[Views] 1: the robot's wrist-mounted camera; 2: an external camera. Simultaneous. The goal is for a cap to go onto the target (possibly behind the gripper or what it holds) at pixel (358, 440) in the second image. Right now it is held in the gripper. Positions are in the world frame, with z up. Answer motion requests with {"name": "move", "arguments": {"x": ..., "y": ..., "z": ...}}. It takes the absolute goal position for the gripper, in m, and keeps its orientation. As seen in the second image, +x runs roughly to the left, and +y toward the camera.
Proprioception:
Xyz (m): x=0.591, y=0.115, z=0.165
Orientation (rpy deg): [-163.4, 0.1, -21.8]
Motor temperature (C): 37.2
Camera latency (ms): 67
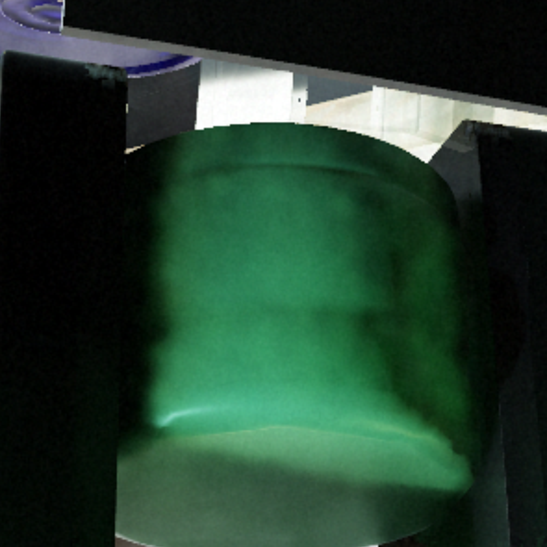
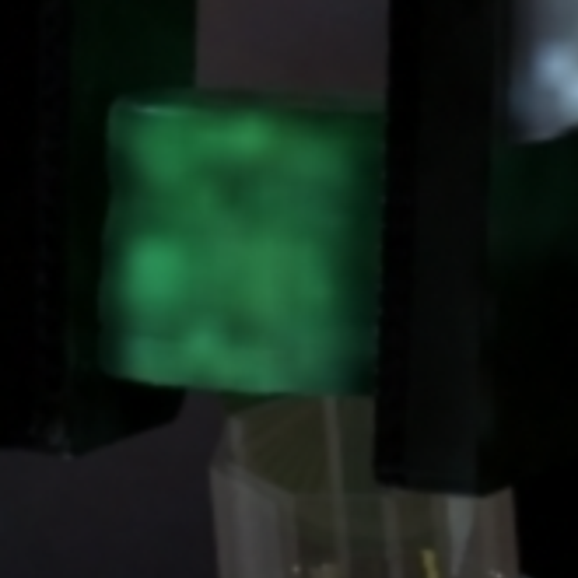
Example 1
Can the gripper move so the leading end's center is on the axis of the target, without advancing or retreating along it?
{"name": "move", "arguments": {"x": 0.587, "y": 0.115, "z": 0.165}}
